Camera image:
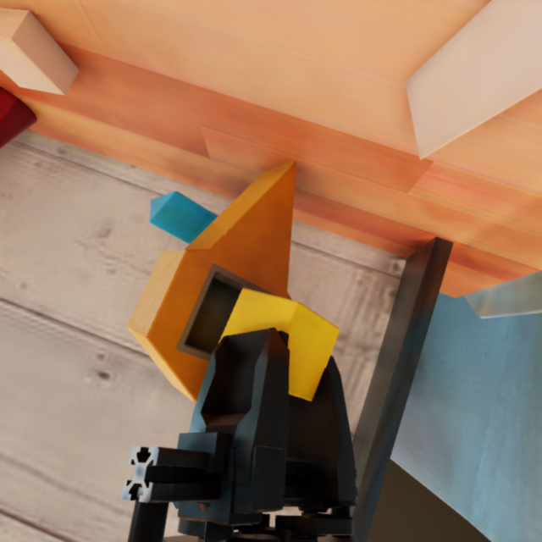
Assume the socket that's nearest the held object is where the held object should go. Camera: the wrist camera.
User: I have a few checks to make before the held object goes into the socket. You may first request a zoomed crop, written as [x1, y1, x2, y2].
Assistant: [150, 190, 390, 430]
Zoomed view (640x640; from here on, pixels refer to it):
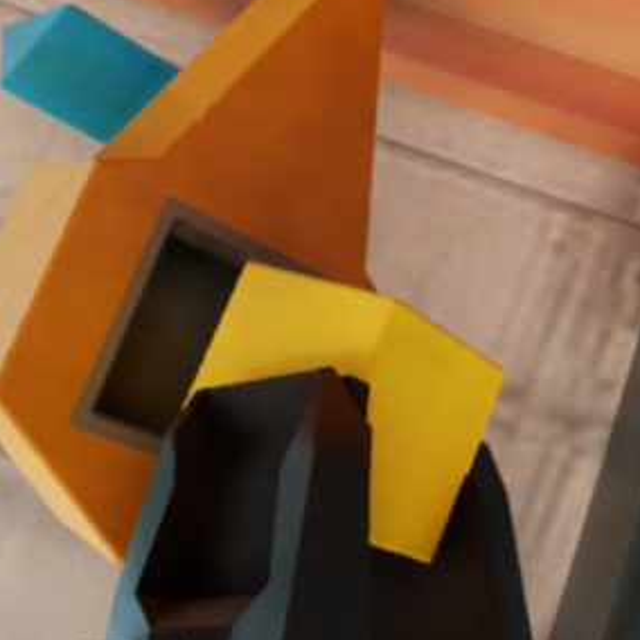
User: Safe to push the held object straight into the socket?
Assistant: Not yet. Swing the held object's back end 3° toward the top of the picture and 12° to the near side, pivoting on its leading end. Shift the held object 2.8 mm toward the top of the picture. Then slide it straight in.
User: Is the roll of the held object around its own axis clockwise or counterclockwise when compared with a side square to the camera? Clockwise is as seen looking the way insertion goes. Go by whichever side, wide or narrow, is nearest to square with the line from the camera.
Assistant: clockwise
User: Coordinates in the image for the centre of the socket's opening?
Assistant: (219, 349)
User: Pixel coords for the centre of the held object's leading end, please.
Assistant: (269, 383)
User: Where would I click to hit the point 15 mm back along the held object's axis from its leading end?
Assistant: (341, 410)
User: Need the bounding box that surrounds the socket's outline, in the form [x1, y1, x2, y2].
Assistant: [89, 215, 329, 475]
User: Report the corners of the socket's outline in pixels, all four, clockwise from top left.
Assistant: (174, 215), (329, 295), (260, 475), (89, 414)
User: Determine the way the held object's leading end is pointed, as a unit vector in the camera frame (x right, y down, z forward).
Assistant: [-0.71, -0.13, 0.69]
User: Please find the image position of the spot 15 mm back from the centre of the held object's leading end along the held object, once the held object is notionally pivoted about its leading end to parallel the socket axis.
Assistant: (327, 400)
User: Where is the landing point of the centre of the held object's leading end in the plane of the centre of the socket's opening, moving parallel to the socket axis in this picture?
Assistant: (215, 366)
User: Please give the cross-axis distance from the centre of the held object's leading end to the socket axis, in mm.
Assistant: 2.8
